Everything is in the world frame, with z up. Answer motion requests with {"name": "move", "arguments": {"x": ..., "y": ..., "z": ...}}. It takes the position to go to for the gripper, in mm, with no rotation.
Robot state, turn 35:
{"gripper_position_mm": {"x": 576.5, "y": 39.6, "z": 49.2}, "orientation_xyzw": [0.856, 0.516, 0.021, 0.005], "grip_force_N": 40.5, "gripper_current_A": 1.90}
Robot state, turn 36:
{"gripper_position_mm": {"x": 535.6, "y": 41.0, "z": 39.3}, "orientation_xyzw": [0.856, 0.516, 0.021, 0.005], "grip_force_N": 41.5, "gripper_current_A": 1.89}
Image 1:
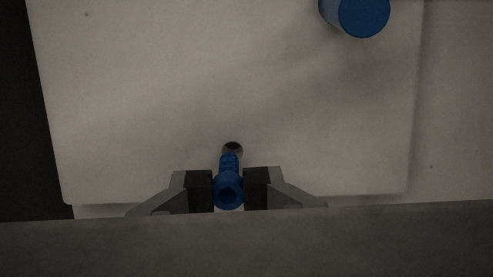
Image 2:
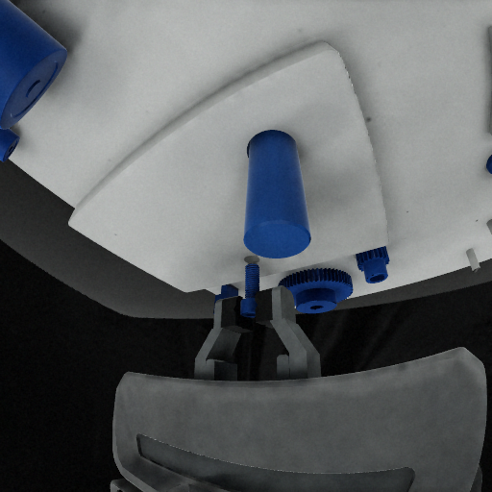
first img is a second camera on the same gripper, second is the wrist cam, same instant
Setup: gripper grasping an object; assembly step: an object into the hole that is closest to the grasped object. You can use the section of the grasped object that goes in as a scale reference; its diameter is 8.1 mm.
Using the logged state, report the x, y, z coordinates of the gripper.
{"x": 535.6, "y": 41.0, "z": 39.3}
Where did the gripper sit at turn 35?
{"x": 576.5, "y": 39.6, "z": 49.2}
